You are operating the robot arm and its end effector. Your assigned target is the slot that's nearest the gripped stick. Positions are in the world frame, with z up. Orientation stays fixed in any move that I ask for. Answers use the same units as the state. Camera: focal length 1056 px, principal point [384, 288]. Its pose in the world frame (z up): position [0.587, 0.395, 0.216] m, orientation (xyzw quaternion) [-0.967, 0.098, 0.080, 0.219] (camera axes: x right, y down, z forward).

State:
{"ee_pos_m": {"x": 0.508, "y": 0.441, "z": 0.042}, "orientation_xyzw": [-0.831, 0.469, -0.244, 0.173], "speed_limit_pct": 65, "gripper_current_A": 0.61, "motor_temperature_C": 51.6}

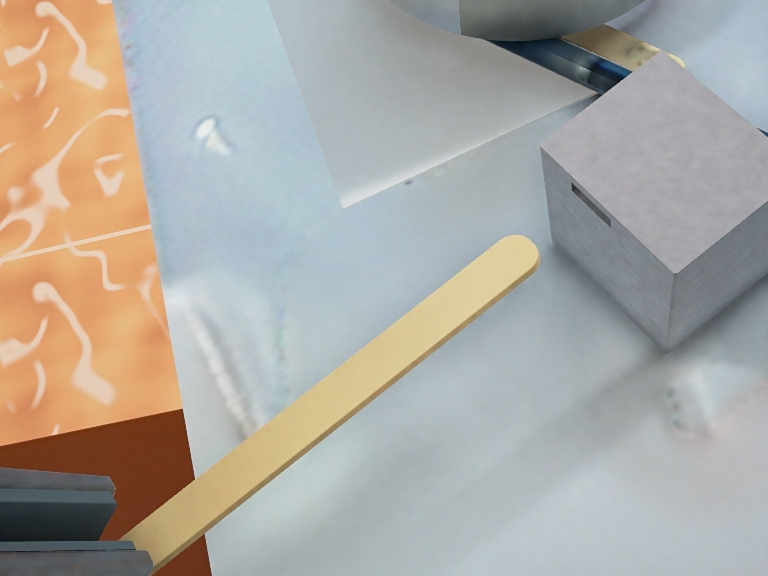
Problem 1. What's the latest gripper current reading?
0.61 A
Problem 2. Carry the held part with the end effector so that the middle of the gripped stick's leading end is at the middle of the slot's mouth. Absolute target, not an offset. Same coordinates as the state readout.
{"x": 0.520, "y": 0.448, "z": 0.039}
